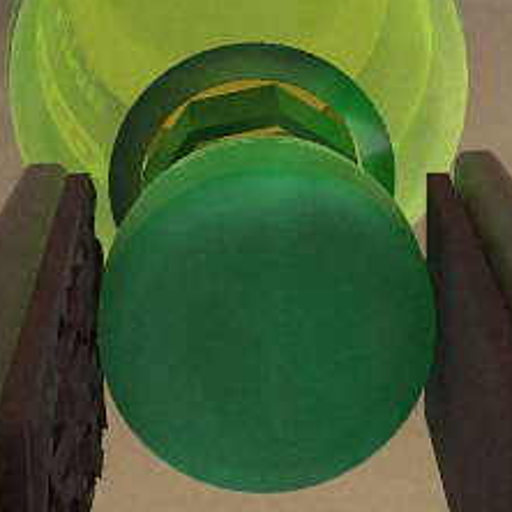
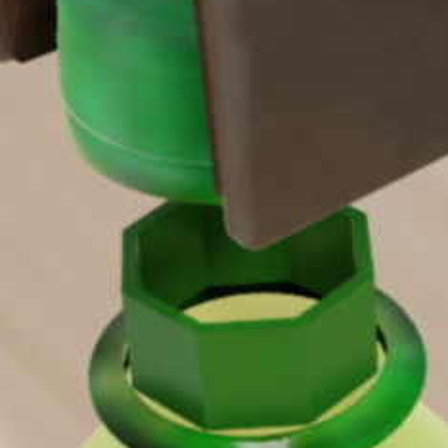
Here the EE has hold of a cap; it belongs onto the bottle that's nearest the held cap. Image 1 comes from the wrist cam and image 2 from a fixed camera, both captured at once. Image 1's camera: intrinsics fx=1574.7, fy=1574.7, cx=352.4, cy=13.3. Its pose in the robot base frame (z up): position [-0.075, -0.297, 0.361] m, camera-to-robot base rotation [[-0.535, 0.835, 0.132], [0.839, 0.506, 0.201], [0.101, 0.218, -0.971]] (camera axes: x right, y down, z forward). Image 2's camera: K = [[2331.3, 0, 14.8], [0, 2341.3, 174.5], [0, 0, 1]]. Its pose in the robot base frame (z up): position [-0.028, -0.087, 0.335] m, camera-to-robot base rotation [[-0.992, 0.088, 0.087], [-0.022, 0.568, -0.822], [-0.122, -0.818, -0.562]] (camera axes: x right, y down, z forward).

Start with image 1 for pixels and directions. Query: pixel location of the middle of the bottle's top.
(257, 224)
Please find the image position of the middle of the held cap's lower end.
(263, 284)
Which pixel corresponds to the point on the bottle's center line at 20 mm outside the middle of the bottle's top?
(266, 300)
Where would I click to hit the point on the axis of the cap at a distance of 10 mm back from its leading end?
(267, 319)
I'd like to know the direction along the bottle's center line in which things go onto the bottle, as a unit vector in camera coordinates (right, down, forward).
[-0.10, -0.22, 0.97]
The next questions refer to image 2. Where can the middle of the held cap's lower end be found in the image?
(229, 116)
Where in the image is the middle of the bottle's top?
(245, 251)
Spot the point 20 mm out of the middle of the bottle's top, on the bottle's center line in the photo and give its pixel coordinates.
(230, 68)
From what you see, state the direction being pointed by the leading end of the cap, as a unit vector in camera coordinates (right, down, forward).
[0.06, 0.85, 0.52]
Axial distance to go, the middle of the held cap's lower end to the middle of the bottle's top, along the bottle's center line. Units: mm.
15.1 mm
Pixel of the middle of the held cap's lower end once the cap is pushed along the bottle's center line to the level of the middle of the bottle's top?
(241, 252)
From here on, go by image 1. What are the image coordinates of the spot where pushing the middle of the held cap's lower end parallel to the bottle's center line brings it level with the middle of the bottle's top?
(257, 228)
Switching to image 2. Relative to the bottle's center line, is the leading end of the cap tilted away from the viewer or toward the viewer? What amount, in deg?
2.9° toward
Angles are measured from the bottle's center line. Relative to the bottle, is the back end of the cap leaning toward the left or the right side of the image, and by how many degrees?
Toward the right side, 3.2 degrees
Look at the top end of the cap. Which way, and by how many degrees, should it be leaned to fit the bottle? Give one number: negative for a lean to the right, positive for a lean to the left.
+3.2°
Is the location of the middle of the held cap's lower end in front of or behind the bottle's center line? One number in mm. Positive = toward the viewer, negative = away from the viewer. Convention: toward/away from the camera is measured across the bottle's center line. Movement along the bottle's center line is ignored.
+0.2
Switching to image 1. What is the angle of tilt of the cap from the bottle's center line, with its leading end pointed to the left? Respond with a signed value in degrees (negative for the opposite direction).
-0.2
